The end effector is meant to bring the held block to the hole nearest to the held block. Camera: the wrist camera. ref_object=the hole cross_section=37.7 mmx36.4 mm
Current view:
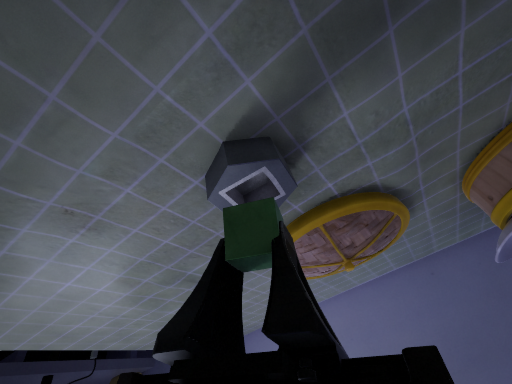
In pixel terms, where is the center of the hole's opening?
(254,193)
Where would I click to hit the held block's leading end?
(255,212)
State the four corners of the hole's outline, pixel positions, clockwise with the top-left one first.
(224,192), (263,170), (281,193), (246,212)
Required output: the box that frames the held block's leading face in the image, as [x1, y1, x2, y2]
[222, 195, 283, 226]
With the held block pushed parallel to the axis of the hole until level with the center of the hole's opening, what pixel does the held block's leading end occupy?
(245,178)
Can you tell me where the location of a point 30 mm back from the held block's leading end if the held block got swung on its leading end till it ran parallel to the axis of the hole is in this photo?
(265,250)
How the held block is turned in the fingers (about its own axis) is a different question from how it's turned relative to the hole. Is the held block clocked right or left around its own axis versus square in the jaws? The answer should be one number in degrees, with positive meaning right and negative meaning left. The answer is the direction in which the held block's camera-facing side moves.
+9.0
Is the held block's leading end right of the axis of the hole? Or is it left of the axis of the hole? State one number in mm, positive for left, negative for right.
+4
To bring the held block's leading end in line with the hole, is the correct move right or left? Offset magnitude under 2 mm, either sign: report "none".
right
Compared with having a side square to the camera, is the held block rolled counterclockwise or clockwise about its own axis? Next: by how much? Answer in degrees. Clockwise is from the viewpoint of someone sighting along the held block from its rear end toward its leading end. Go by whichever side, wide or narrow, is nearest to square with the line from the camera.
counterclockwise, 14.0°
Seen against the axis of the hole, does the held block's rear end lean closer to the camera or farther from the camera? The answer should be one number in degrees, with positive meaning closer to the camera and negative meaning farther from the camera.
-9.1
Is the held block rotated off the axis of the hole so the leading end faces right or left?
right
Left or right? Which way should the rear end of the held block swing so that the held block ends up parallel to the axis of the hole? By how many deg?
right, 8.8°
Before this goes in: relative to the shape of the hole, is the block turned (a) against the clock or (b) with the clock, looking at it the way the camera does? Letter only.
b
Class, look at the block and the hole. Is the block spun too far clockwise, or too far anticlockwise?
clockwise
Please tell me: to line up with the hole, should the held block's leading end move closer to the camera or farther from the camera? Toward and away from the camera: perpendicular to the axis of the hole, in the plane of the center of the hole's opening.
farther
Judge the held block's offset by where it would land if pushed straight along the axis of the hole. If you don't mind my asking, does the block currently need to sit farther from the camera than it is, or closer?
farther
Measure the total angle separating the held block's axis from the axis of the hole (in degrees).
12.6°
